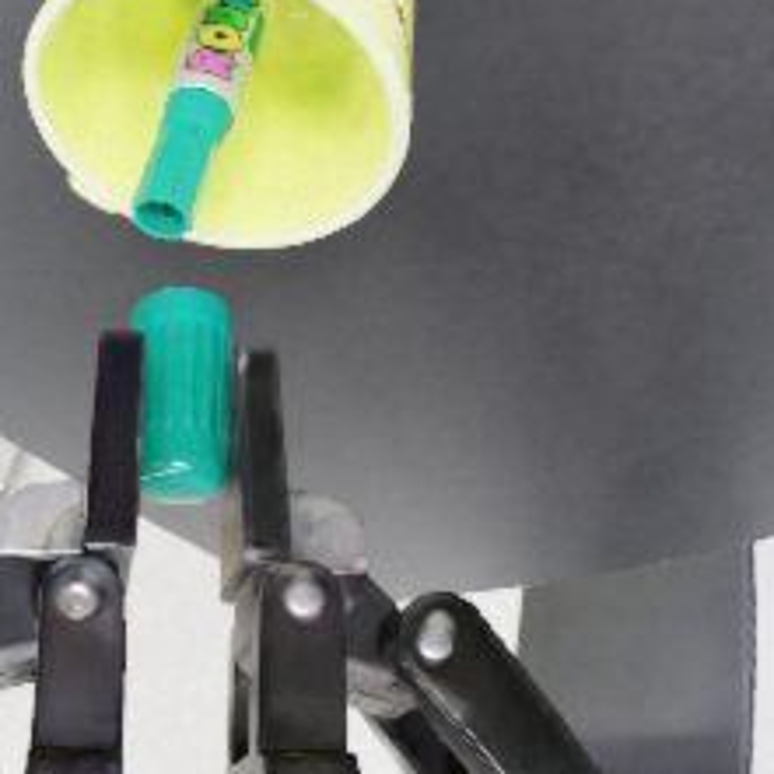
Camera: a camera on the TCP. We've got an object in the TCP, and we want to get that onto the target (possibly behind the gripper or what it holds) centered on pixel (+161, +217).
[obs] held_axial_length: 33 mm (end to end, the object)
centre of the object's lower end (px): x=181, y=316
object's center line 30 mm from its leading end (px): x=178, y=475
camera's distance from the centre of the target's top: 16.4 cm
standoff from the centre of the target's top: 23 mm
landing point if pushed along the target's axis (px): x=211, y=219
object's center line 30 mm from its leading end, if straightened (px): x=132, y=469
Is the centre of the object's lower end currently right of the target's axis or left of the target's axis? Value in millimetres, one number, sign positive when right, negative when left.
9
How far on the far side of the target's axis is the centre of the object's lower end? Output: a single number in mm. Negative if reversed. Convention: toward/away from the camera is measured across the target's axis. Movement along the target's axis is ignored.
-4
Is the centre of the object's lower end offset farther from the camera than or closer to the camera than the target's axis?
closer
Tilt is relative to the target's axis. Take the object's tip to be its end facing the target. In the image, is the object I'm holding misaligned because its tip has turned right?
No
